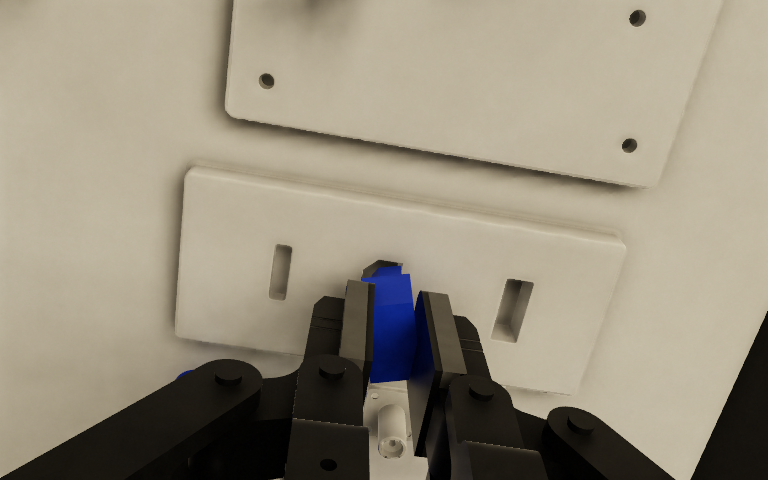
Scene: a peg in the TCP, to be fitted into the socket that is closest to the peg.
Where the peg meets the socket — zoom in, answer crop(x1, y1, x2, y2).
crop(290, 230, 450, 390)
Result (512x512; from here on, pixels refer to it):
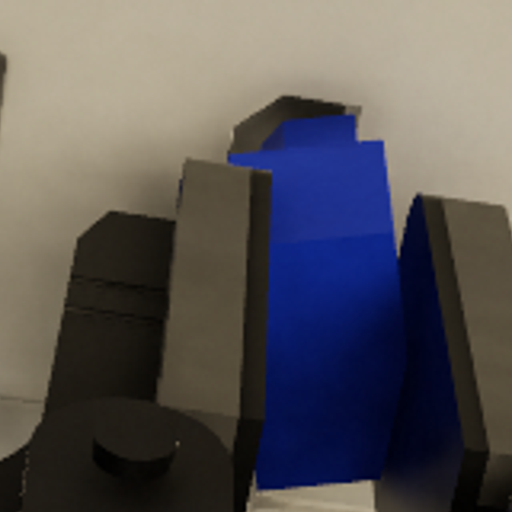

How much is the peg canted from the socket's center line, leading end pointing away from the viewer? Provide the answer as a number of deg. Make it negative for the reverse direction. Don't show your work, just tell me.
+1

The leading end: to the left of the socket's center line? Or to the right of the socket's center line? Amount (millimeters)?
Right, 2.9 mm

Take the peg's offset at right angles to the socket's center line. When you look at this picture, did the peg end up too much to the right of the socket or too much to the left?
right

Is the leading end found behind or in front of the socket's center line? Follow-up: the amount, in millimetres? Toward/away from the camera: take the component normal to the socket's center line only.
Behind, 0.5 mm

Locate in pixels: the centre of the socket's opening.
[281, 196]

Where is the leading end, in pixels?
[316, 206]

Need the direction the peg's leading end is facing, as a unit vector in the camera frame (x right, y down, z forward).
[-0.02, -0.39, 0.92]

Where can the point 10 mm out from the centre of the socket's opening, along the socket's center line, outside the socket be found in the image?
[281, 254]

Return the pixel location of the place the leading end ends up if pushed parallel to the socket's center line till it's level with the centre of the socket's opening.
[316, 201]

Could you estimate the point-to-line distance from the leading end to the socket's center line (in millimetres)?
3.0 mm
